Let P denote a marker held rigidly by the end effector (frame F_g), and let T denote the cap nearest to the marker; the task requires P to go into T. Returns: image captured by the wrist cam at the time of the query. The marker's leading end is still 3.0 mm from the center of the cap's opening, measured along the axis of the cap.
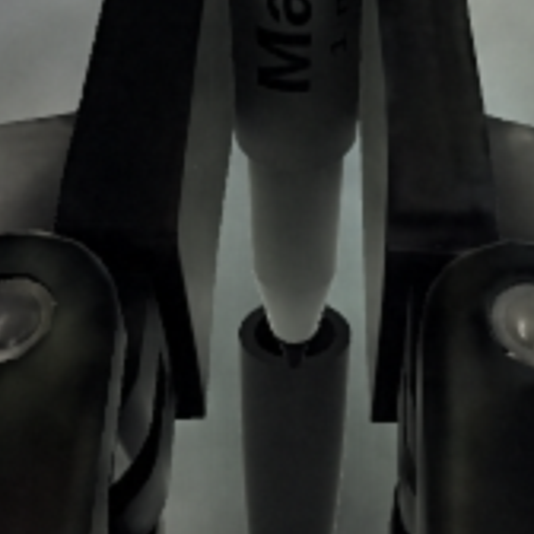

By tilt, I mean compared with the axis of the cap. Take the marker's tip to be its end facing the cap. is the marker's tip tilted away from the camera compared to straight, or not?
yes
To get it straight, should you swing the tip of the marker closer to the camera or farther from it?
closer
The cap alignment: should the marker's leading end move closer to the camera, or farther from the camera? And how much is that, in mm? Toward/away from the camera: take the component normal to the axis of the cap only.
Farther, 9.7 mm
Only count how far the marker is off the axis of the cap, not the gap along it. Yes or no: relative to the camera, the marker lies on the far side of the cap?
No
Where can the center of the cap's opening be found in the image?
(295, 332)
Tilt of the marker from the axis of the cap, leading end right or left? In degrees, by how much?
0 deg
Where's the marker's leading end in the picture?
(294, 365)
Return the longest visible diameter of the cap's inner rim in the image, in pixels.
82 px
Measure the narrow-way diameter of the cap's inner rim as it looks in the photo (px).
50 px
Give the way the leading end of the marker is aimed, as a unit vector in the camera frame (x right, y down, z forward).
[-0.04, 0.72, 0.69]
